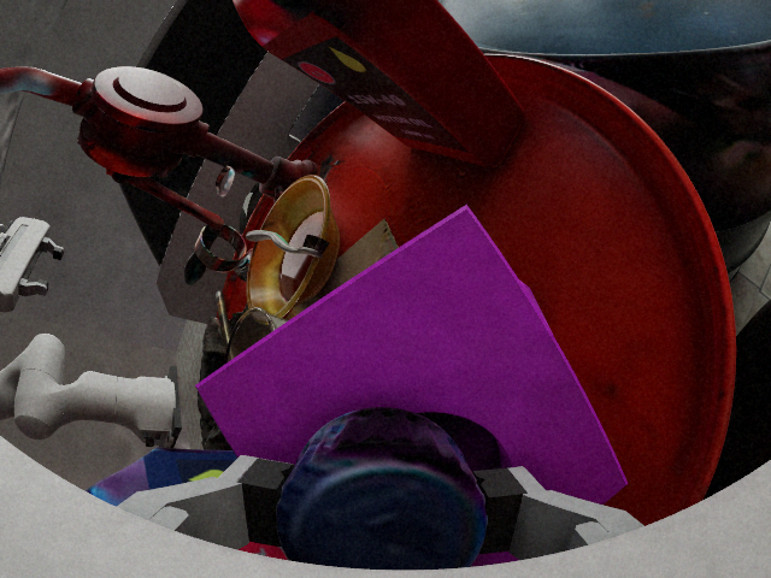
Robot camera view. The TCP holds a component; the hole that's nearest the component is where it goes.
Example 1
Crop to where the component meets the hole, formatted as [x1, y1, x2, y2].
[140, 118, 600, 578]
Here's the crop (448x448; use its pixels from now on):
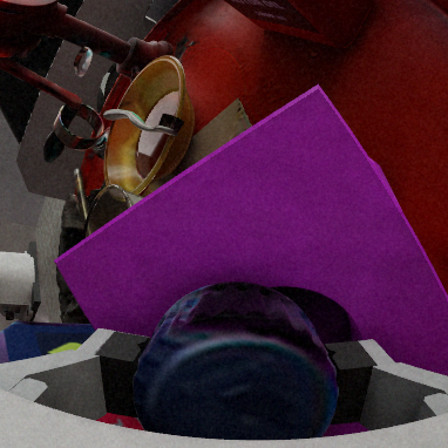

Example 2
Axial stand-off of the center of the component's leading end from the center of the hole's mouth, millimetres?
3.3 mm

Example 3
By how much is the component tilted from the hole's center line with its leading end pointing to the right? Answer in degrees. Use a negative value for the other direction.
-5

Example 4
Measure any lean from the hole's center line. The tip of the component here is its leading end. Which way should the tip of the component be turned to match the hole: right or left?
Right

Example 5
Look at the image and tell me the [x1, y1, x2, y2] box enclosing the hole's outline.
[194, 286, 364, 428]

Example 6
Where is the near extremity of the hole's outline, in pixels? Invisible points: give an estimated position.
(283, 286)

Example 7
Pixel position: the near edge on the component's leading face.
(236, 281)

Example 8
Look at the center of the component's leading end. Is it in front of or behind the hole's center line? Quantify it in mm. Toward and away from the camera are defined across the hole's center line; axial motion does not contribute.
3.0 mm in front

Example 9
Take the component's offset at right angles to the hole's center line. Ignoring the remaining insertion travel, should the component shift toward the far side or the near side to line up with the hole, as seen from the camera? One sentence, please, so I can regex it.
It should shift toward the far side.

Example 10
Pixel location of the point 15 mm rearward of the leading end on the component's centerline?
(235, 385)

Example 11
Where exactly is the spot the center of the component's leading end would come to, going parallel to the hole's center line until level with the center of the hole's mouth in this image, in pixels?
(236, 356)

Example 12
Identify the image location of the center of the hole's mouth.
(279, 365)

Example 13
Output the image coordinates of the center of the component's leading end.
(235, 361)

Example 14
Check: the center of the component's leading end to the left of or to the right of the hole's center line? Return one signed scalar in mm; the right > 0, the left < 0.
-12.9

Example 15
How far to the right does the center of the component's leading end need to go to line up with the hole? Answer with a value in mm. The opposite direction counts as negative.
12.9

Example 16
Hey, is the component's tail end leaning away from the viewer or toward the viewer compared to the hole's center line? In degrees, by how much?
4° toward

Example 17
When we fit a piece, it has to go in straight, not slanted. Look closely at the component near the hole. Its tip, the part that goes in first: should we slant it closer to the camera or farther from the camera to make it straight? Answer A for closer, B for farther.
A
